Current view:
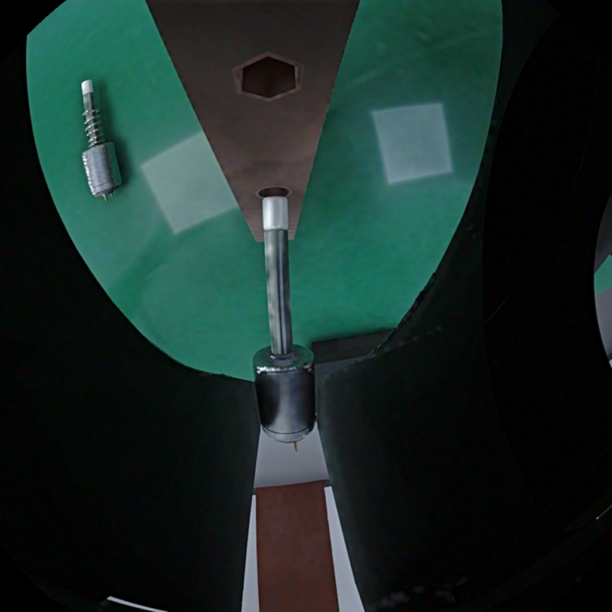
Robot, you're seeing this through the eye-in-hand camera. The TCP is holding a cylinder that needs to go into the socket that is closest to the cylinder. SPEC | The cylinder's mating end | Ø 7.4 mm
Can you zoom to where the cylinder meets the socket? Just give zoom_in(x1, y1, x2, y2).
zoom_in(210, 160, 350, 300)
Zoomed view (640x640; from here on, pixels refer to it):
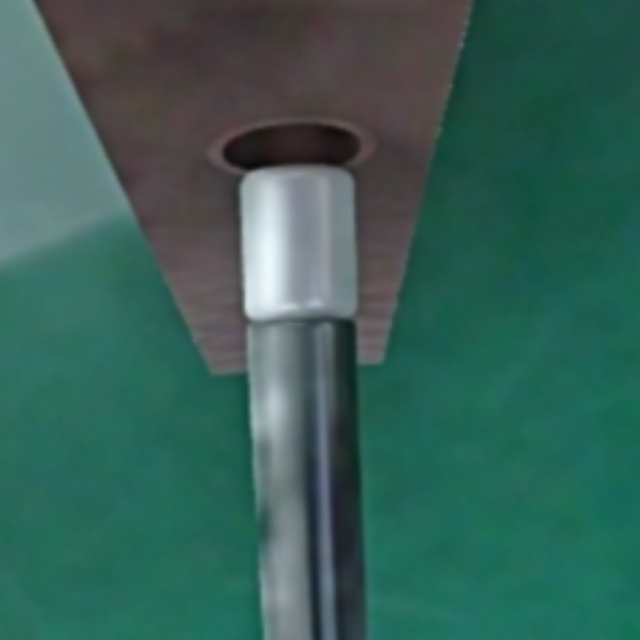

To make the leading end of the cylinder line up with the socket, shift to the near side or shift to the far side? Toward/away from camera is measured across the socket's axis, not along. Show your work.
Leading end at [296, 171], socket at [292, 150]
Gap along the axis ≈ 2.8 mm
Pushed straight in, it lands at [294, 133]
Its miss has a component of 16.3 px to the near side
Scale that way ≈ 5.33 px/mm
Offset = 16.3 / 5.33 = 3.1 mm
Answer: Far side

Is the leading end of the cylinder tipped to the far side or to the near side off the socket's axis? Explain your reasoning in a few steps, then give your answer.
If it were straight, the cylinder would be seen about 70° from end-on
It's seen about 81° from end-on
Its back end leans 81 - 70 = 11° to the far side, so its leading end points to the near side
Answer: Near side

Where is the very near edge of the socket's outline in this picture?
[290, 123]

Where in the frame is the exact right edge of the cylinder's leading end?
[352, 169]

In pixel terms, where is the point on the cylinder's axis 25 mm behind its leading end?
[311, 543]

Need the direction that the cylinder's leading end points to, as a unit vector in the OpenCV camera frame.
[-0.03, -0.97, -0.25]

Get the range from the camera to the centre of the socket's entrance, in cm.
8.7 cm

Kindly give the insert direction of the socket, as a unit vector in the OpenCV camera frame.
[-0.07, -1.00, -0.06]

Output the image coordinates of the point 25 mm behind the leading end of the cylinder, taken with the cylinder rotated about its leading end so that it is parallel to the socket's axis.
[317, 546]
